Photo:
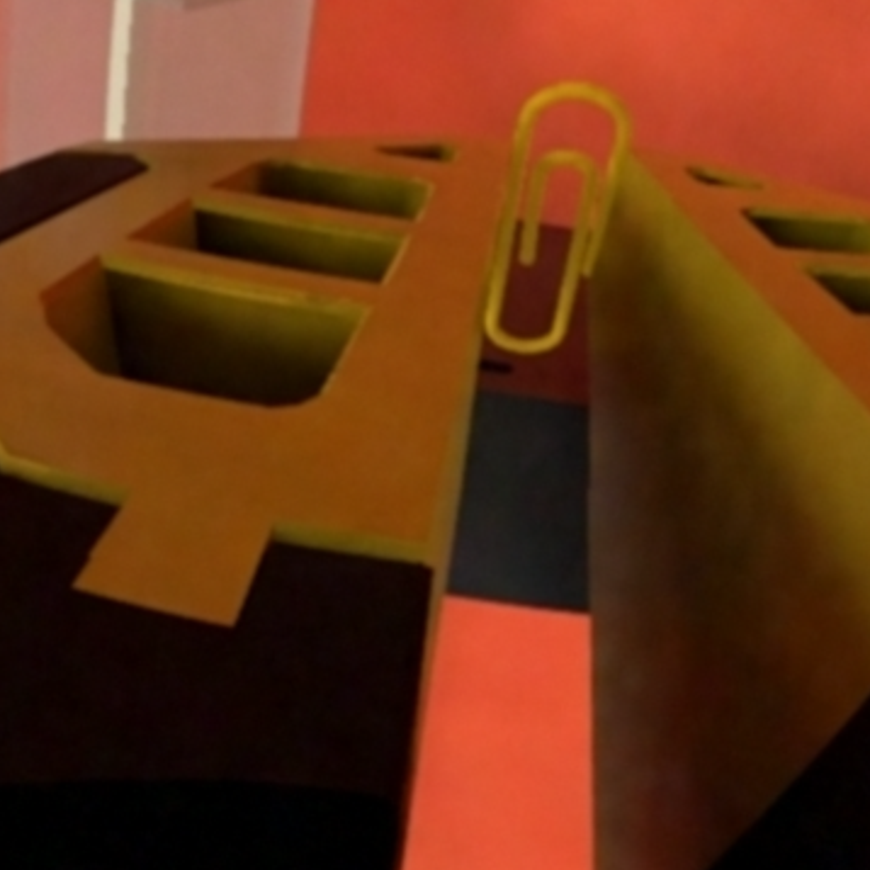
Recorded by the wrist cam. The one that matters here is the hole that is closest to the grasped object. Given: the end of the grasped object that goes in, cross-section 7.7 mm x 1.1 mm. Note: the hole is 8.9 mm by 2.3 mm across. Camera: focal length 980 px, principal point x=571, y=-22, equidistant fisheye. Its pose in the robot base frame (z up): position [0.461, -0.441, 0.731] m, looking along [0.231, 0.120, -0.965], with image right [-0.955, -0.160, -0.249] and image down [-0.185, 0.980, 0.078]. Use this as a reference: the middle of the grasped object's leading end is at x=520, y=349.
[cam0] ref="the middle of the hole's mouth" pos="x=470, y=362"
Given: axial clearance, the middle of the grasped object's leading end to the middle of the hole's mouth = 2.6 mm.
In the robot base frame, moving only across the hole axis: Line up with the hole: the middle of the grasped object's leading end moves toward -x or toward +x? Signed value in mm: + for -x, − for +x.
-5

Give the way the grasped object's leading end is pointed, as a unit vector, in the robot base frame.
[0.11, 0.90, -0.42]

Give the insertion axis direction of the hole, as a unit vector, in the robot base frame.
[0.00, 1.00, 0.00]

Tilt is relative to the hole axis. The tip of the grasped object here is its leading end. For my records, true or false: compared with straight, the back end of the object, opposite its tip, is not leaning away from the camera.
True

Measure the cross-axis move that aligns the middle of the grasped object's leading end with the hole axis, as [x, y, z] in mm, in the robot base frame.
[4.7, 0.0, 0.9]
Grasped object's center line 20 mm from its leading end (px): x=546, y=216
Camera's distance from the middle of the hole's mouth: 10.1 cm
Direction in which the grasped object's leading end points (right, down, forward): [-0.14, 0.83, 0.54]
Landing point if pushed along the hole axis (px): x=517, y=371
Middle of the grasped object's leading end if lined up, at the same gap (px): x=474, y=340
